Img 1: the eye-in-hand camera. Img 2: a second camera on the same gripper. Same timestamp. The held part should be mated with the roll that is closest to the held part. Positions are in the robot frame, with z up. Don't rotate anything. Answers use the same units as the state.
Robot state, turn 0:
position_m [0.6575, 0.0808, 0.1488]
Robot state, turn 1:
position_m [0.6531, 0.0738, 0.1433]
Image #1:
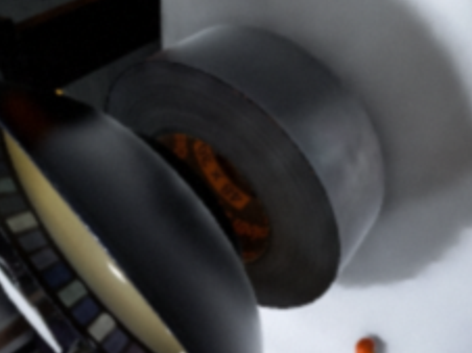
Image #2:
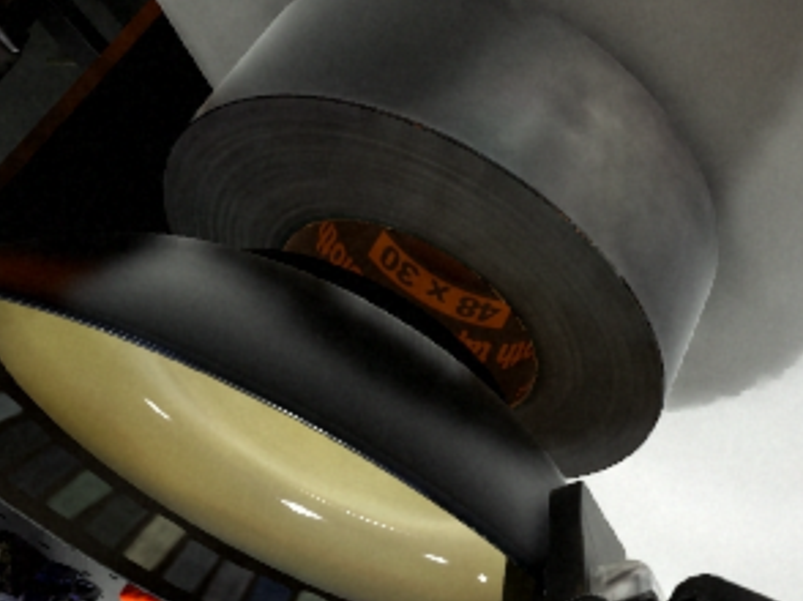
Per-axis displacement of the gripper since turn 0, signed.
[-0.0044, -0.0070, -0.0055]

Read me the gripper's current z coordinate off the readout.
0.1433 m
